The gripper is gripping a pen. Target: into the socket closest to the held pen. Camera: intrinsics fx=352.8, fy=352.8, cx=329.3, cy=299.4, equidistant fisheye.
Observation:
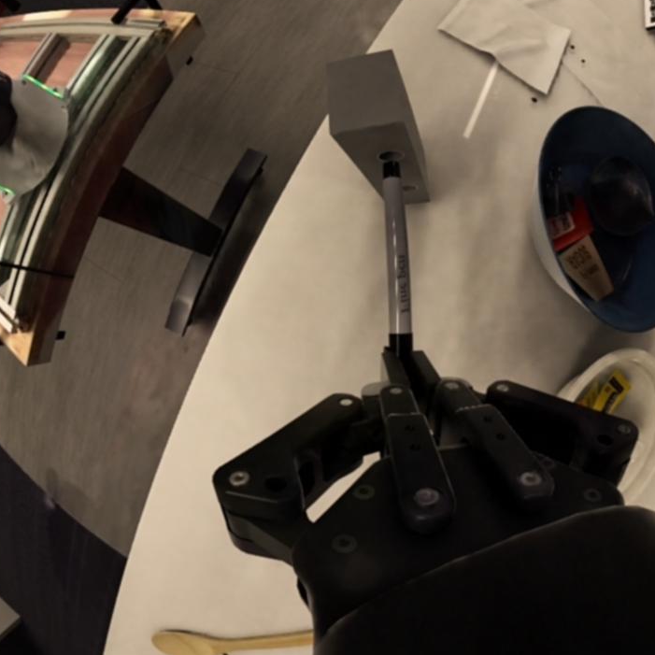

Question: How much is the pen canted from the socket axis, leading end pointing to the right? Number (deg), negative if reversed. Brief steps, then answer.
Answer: Leading end at (391, 163)
50 mm back along its center line: (397, 258)
If it were straight, that would be at (399, 258)
The difference has a component of 1.3 px to the left
At about 2.04 px/mm, that's 1.3 / 2.04 = 0.6 mm
Its tail end leans asin(0.6 / 50) = 1° that way, so its leading end points to the right
Final answer: 1
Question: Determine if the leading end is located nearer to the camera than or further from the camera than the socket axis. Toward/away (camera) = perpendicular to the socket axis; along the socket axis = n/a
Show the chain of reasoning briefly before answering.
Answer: Leading end at (391, 163), socket at (390, 156)
Gap along the axis ≈ 3.2 mm
Pushed straight in, it lands at (390, 157)
Its miss has a component of 1.8 px further from the camera
Scale that way ≈ 0.77 px/mm
Offset = 1.8 / 0.77 = 2.3 mm
Final answer: Further
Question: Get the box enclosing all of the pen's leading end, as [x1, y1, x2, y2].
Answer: [382, 160, 399, 166]
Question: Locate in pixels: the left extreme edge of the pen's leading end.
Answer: (382, 164)
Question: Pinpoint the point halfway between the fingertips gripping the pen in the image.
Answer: (401, 370)
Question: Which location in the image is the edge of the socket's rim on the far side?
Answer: (391, 160)
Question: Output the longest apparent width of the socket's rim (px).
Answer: 25 px
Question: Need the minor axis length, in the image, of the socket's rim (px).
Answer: 10 px
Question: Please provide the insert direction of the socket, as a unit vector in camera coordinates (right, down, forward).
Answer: [-0.05, -1.00, 0.02]
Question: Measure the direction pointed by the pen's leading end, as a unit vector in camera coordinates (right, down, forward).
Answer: [-0.03, -1.00, 0.03]
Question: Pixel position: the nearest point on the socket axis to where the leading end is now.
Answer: (391, 161)
